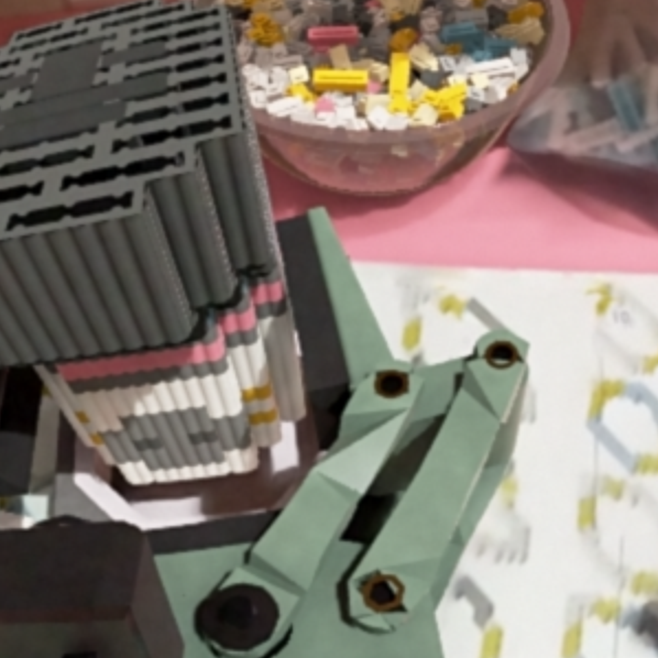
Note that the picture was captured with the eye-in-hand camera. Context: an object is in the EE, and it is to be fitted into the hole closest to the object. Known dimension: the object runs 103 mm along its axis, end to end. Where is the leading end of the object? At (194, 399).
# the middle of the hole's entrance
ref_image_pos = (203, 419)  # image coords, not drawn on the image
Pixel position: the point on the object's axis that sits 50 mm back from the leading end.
(144, 272)

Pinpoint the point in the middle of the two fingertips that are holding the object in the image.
(154, 262)

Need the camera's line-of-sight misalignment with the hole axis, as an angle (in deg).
24 deg

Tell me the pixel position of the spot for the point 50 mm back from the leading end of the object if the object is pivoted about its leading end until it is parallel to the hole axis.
(155, 306)

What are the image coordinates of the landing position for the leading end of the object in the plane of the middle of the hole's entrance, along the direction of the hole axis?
(201, 416)

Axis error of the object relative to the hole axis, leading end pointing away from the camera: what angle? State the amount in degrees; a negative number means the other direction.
-12

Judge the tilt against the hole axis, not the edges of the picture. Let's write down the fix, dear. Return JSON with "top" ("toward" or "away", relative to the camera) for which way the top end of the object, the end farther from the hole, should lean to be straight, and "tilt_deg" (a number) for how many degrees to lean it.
{"top": "toward", "tilt_deg": 12}
